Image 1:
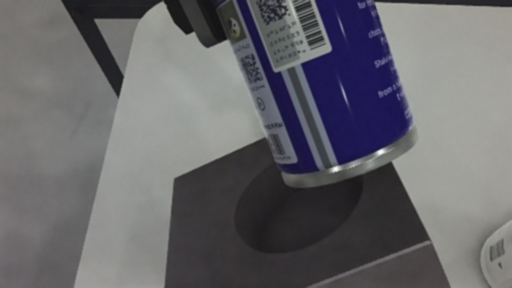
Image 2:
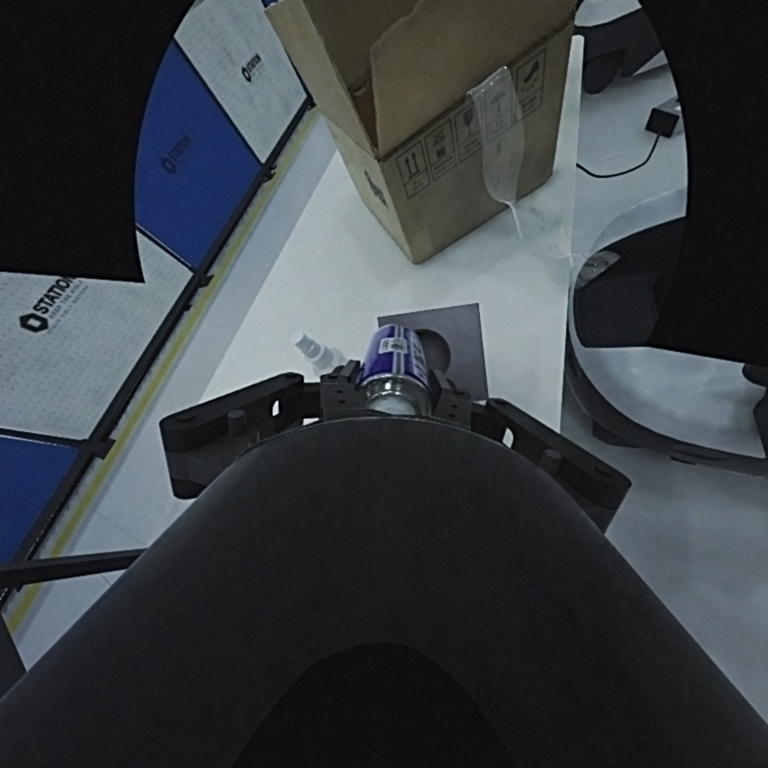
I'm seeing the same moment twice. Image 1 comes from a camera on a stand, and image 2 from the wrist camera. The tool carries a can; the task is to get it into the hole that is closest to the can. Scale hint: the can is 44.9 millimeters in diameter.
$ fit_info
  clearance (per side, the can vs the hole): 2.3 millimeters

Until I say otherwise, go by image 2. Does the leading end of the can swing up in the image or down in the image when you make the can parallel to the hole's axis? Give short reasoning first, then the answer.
Leading end at (394, 350)
50 mm back along its center line: (393, 377)
If it were straight, that would be at (394, 344)
The difference has a component of 33.1 px down in the image
At about 1.55 px/mm, that's 33.1 / 1.55 = 21.4 mm
Its back end leans asin(21.4 / 50) = 25° that way, so its leading end points up in the image
=> Down
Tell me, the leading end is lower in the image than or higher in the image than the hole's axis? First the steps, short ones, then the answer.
Leading end at (394, 350), hole at (422, 357)
Gap along the axis ≈ 13.0 mm
Pushed straight in, it lands at (394, 351)
Its miss has a component of 6.4 px up in the image
Scale that way ≈ 1.14 px/mm
Offset = 6.4 / 1.14 = 5.6 mm
=> Higher
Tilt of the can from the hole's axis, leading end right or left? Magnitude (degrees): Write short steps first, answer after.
Leading end at (394, 350)
50 mm back along its center line: (393, 377)
If it were straight, that would be at (394, 344)
The difference has a component of 1.6 px left
At about 1.55 px/mm, that's 1.6 / 1.55 = 1.0 mm
Its back end leans asin(1.0 / 50) = 1° that way, so its leading end points right
=> 1° right
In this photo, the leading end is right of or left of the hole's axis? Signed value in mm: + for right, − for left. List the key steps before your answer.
Leading end at (394, 350), hole at (422, 357)
Gap along the axis ≈ 13.0 mm
Pushed straight in, it lands at (394, 351)
Its miss has a component of 27.6 px left
Scale that way ≈ 1.14 px/mm
Offset = 27.6 / 1.14 = 24.2 mm
=> -24.2
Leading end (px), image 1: (350, 158)
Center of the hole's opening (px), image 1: (296, 196)
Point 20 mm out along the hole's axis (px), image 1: (272, 156)
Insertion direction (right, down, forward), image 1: [0.44, 0.72, 0.54]
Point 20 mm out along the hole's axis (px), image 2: (425, 356)
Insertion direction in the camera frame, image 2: [0.04, -0.06, 1.00]
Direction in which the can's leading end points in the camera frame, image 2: [0.06, -0.48, 0.87]
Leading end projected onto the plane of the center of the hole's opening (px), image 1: (363, 185)
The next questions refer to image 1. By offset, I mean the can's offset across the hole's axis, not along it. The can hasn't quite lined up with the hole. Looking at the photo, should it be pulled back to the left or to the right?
It should be pulled back to the left.
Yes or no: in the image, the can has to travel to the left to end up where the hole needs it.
Yes
